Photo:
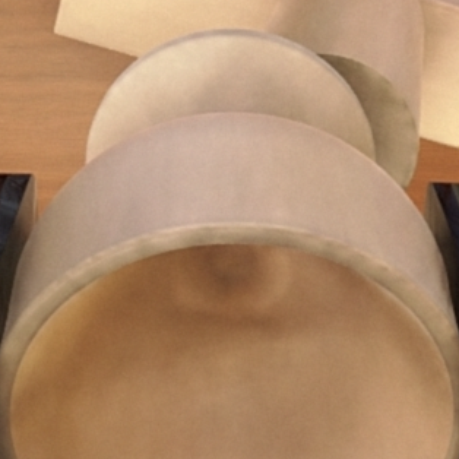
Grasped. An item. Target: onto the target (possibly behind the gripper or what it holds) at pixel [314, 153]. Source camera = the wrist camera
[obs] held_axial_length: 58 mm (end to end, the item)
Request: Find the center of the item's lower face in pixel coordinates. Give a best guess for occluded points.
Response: [231, 159]
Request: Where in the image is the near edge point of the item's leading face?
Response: [220, 25]
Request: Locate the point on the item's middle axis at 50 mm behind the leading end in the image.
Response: [234, 382]
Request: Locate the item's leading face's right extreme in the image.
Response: [371, 150]
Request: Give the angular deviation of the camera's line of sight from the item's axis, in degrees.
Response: 27°
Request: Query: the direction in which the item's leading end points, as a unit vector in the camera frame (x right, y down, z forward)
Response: [-0.04, -0.48, 0.88]
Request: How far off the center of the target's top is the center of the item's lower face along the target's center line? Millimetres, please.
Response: 1.7 mm
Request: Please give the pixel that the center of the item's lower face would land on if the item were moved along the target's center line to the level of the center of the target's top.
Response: [231, 154]
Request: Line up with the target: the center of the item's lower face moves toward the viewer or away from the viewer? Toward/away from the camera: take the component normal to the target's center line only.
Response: away
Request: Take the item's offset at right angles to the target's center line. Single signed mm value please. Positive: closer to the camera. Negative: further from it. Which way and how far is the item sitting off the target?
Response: 0.7
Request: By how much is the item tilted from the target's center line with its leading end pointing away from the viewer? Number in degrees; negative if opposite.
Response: -1
